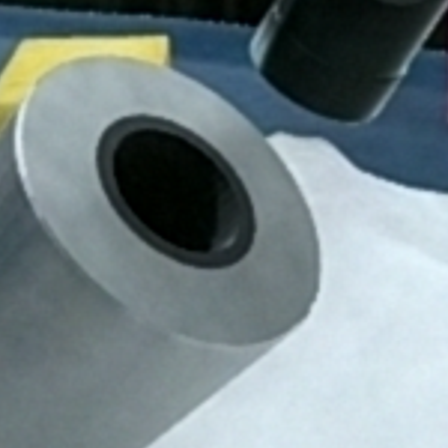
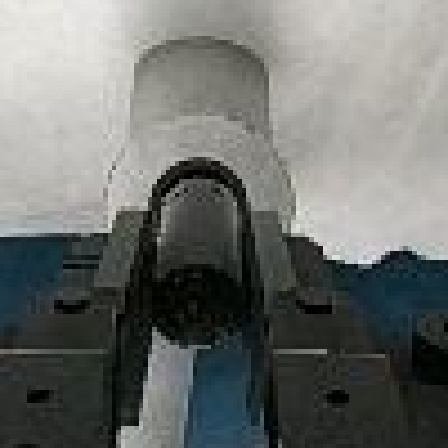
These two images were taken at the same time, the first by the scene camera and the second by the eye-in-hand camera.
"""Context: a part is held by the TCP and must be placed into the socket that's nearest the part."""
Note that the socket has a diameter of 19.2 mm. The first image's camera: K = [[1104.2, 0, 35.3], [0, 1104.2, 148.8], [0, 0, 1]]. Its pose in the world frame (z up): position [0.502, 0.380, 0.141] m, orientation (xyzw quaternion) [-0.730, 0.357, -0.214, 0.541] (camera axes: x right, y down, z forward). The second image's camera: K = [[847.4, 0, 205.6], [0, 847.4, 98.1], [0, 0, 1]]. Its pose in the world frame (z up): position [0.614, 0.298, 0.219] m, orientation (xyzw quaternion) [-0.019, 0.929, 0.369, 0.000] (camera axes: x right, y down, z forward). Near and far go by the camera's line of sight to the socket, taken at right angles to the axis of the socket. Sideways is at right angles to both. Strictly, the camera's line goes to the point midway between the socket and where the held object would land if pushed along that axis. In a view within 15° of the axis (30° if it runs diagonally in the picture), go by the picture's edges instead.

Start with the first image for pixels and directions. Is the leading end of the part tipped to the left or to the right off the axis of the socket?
Right
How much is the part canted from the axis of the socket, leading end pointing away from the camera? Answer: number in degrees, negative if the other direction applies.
-3
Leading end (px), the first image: (313, 76)
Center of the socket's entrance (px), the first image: (177, 188)
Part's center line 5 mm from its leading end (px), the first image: (335, 41)
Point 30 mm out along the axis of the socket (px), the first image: (324, 33)
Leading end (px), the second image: (200, 214)
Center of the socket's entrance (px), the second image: (198, 208)
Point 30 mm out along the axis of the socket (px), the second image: (199, 229)
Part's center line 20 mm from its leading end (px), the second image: (199, 251)
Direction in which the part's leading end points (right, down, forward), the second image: [0.00, -0.21, 0.98]
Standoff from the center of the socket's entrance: 25.5 mm
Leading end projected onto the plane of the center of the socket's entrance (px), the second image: (199, 197)
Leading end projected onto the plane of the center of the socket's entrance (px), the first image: (189, 203)
